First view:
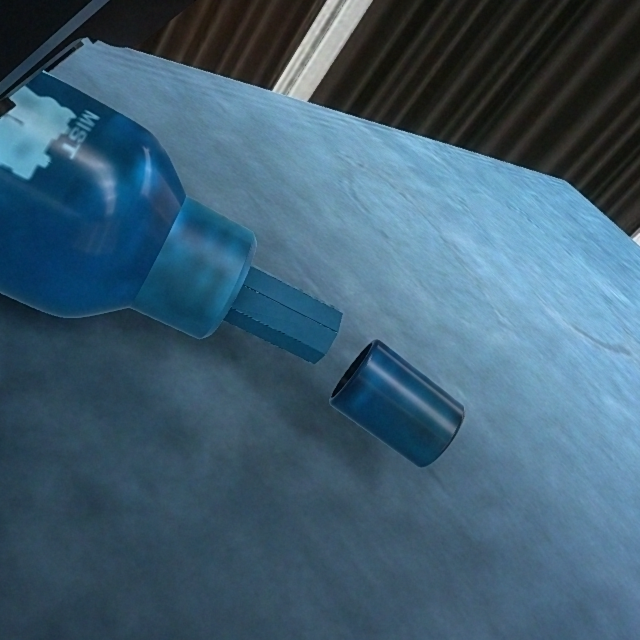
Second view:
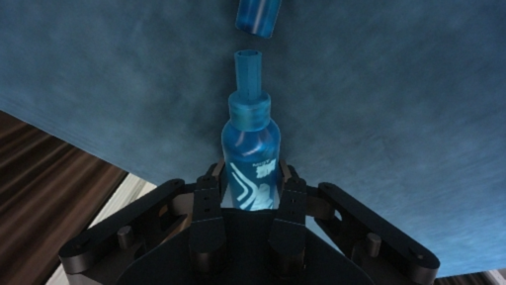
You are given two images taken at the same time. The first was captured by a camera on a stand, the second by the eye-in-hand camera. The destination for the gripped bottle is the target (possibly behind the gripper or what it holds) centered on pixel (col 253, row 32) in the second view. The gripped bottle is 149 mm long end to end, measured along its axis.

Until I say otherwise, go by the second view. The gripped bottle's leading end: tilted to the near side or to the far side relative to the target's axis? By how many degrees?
2 deg to the near side
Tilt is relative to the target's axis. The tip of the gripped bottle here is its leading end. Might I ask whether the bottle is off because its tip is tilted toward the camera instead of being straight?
Yes
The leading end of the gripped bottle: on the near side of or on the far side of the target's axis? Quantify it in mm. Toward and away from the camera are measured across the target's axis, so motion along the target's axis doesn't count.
3.0 mm to the near side
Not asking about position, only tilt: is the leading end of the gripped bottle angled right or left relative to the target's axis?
Left
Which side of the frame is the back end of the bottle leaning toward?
Right
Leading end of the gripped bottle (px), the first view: (326, 335)
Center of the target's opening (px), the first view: (351, 370)
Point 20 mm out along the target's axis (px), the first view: (278, 315)
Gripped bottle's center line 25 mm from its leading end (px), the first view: (223, 284)
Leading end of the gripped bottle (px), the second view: (247, 53)
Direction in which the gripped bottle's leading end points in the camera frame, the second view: [-0.02, -0.75, -0.66]
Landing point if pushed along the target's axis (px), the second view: (252, 33)
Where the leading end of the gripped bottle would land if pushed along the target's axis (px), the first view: (359, 360)
